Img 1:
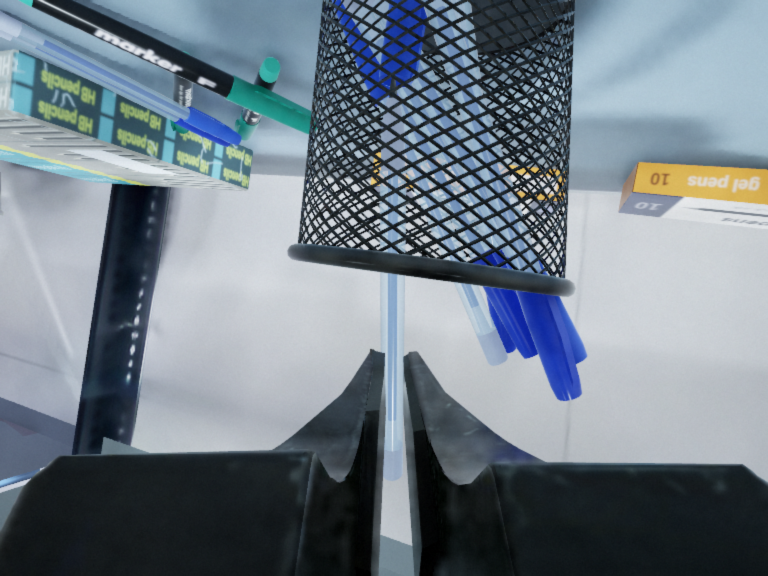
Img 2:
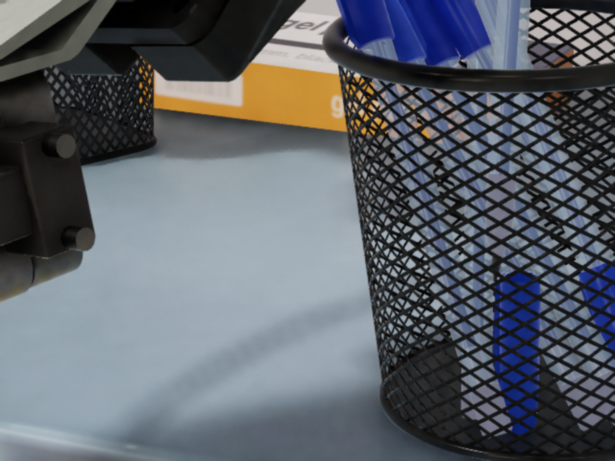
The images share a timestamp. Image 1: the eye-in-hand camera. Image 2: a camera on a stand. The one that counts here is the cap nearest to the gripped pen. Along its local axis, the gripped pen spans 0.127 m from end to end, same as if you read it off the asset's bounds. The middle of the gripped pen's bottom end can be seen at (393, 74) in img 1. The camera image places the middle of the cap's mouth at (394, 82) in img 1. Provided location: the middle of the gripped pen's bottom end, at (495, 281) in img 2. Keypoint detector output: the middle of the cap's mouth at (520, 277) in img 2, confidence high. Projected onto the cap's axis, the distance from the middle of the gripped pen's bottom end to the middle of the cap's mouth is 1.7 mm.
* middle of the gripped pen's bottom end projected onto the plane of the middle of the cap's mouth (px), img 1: (394, 67)

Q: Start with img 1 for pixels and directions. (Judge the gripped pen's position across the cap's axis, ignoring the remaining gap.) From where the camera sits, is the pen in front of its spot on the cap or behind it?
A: in front

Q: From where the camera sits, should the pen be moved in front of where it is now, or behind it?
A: behind
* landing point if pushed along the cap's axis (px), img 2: (495, 288)

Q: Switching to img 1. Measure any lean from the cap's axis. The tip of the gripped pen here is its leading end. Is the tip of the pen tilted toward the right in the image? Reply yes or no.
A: no

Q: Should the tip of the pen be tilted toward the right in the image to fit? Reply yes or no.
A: yes
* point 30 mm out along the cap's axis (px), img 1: (380, 186)
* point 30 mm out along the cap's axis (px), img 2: (520, 155)
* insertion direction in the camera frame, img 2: [0.03, 0.95, 0.32]
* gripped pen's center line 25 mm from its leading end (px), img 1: (392, 170)

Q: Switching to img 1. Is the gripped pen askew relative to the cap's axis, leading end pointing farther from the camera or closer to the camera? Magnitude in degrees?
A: 14° closer
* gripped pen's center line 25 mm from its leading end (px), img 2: (502, 174)
